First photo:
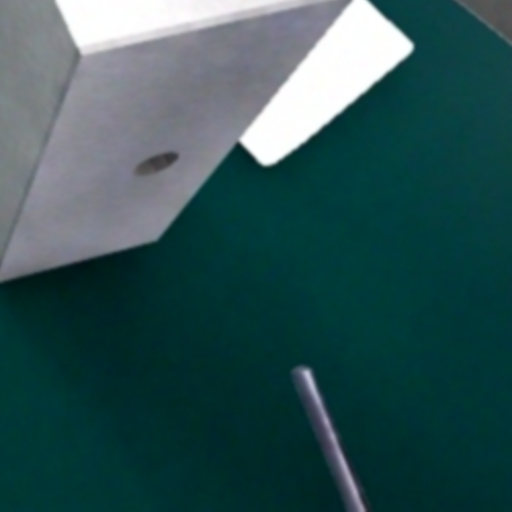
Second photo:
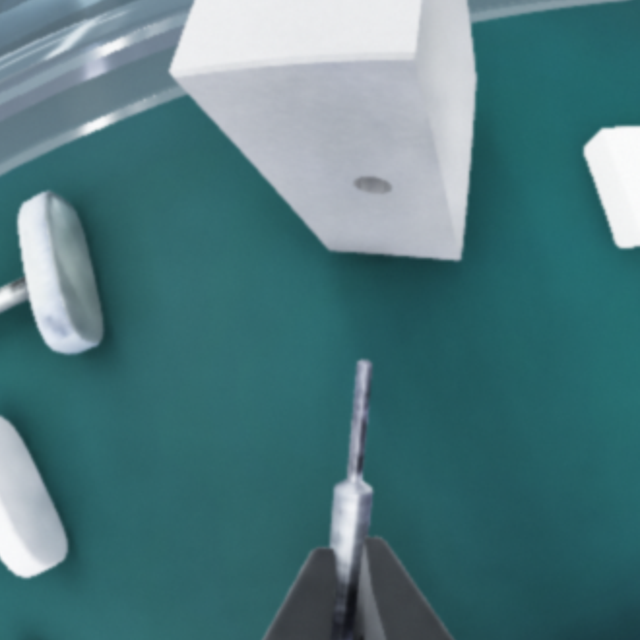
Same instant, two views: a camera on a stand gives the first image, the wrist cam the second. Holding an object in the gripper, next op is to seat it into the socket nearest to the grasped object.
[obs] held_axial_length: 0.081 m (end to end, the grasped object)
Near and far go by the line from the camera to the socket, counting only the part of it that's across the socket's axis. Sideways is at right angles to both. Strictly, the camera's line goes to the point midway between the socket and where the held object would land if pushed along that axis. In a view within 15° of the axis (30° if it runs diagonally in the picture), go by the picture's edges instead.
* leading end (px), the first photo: (299, 367)
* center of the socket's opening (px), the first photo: (155, 164)
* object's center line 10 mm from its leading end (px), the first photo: (338, 460)
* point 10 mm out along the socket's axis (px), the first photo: (188, 233)
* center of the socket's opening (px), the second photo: (372, 185)
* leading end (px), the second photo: (365, 360)
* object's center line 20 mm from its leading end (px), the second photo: (353, 494)
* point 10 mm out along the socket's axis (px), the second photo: (364, 242)
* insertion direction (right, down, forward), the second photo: [0.16, -0.98, 0.09]
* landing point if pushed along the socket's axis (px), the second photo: (391, 178)
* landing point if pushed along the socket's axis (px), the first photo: (187, 148)
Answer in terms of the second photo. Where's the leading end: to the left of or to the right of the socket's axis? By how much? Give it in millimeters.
2.7 mm right
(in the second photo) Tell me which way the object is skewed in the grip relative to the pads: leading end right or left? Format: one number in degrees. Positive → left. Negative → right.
0
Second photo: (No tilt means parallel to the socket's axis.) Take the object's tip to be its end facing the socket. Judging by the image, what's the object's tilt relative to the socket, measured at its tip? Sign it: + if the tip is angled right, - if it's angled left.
-4°
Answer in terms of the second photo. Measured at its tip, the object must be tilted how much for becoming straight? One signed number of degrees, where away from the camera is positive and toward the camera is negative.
+11°
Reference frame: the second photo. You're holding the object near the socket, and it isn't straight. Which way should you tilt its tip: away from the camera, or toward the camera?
away
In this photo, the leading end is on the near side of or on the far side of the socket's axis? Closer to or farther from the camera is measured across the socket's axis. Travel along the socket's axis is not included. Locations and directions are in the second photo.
near side
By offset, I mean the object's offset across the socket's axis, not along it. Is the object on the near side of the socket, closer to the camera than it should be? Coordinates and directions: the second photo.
Yes
